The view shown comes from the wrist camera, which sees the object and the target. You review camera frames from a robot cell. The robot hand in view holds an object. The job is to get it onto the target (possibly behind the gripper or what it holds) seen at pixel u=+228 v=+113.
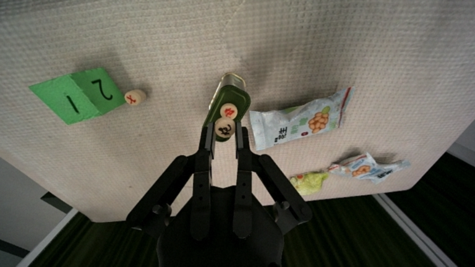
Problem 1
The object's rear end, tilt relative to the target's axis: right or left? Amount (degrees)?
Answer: Unclear from this view: probably between 16° left and 16° right. A closer look or another angle would help.

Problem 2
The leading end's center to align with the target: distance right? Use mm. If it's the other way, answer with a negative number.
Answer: +4

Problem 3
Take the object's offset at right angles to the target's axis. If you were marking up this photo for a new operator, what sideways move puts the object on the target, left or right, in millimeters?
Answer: Right, 4 mm

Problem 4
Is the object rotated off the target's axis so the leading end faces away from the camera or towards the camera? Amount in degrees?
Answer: Can't tell exactly from this view: probably between 26° towards and 5° away. A closer look or another angle would help.

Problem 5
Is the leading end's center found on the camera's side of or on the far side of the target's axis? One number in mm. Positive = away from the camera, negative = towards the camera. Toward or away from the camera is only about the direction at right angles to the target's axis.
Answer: -2

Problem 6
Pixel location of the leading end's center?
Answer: [225, 125]

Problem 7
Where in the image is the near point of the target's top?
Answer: [229, 105]

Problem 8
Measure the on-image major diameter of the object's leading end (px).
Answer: 20

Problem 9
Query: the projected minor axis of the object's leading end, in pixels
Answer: 17

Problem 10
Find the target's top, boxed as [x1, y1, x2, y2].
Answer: [220, 105, 236, 120]

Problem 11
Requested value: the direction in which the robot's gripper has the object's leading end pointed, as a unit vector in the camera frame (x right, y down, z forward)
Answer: [-0.04, -0.55, 0.83]

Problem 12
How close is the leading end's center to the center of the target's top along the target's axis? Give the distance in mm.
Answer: Can't tell exactly at this size: roughly 28 to 50 mm. A closer look would help.

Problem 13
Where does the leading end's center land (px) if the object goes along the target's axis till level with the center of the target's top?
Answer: [226, 111]

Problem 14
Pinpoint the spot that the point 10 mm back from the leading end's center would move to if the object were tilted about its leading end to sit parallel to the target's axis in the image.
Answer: [225, 129]
